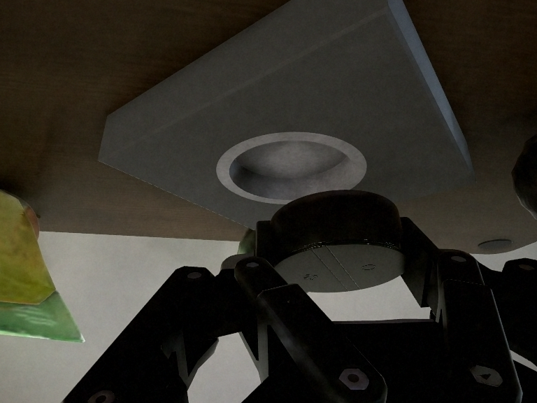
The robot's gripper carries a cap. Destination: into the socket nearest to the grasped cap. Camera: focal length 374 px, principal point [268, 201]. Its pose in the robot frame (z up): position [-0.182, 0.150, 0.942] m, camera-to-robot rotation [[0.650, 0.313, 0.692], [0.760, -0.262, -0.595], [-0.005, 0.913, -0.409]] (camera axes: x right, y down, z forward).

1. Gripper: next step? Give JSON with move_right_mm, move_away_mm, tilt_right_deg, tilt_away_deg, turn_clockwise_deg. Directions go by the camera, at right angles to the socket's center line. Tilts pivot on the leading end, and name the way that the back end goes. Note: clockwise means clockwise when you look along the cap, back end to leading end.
{"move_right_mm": -18.0, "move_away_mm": 0.7, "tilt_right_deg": -2, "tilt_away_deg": 7, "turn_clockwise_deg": 0}
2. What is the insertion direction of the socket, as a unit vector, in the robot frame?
[0.00, 0.00, -1.00]
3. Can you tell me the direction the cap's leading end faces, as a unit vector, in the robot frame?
[0.08, -0.10, -0.99]
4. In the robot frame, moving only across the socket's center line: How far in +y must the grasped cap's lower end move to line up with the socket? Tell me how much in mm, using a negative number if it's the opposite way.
-15
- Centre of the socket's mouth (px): [290, 174]
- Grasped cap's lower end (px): [332, 223]
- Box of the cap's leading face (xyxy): [269, 189, 398, 249]
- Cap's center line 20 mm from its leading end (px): [338, 267]
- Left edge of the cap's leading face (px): [269, 228]
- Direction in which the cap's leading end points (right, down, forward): [-0.02, -0.86, 0.52]
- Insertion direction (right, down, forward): [0.01, -0.91, 0.41]
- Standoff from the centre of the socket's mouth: 26 mm
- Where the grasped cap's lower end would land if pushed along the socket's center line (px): [329, 171]
